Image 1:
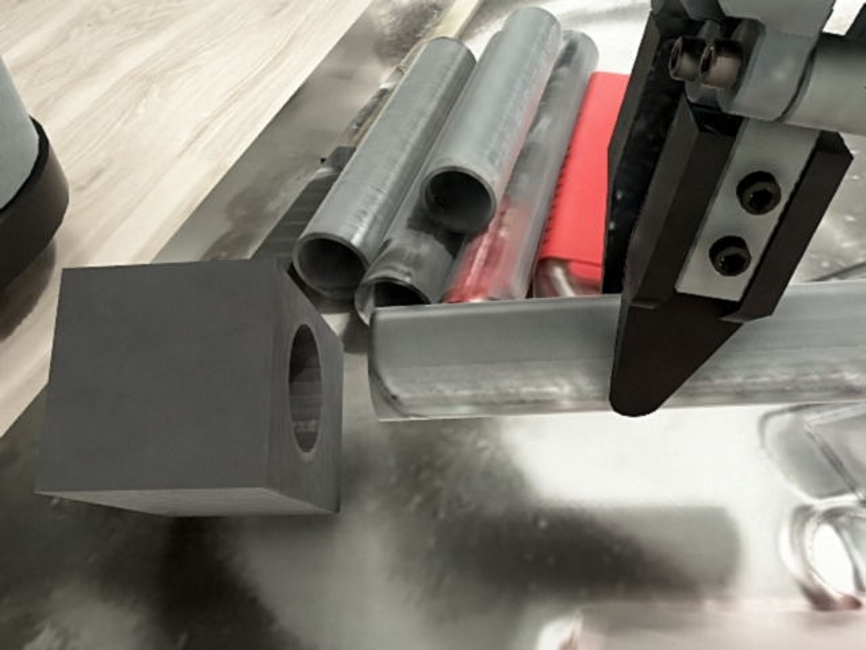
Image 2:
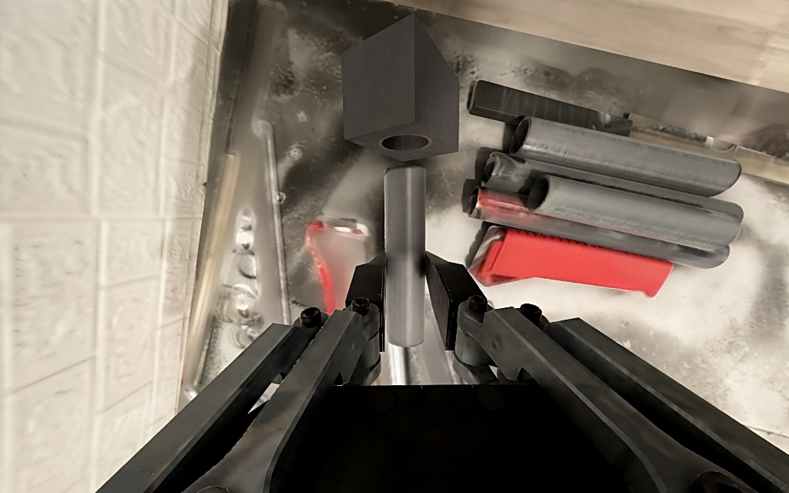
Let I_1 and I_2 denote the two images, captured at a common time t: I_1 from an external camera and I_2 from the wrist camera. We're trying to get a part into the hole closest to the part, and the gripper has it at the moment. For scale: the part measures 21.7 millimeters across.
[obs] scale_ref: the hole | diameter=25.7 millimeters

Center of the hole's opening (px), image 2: (405, 143)
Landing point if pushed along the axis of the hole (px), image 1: (299, 367)
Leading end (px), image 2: (404, 170)
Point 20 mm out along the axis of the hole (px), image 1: (405, 384)
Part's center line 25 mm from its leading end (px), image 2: (405, 218)
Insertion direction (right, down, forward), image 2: [-0.02, -0.99, -0.11]
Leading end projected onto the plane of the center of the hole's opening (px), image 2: (404, 139)
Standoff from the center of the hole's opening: 0.0157 m
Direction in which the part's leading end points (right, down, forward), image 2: [-0.01, -1.00, -0.09]
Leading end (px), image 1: (379, 364)
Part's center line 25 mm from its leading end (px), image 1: (508, 357)

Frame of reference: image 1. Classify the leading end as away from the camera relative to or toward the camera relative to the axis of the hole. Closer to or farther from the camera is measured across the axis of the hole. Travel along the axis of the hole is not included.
Toward

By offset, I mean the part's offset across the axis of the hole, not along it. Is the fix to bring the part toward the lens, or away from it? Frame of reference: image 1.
Away from the lens, 4.7 mm.
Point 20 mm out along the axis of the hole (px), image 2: (405, 181)

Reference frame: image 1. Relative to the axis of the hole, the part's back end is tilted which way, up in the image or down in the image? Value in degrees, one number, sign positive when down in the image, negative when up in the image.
-1

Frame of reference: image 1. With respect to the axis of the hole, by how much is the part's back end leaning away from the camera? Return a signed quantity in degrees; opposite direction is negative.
-1
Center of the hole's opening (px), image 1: (306, 388)

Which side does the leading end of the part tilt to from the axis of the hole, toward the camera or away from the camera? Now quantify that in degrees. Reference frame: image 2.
Away, 1°
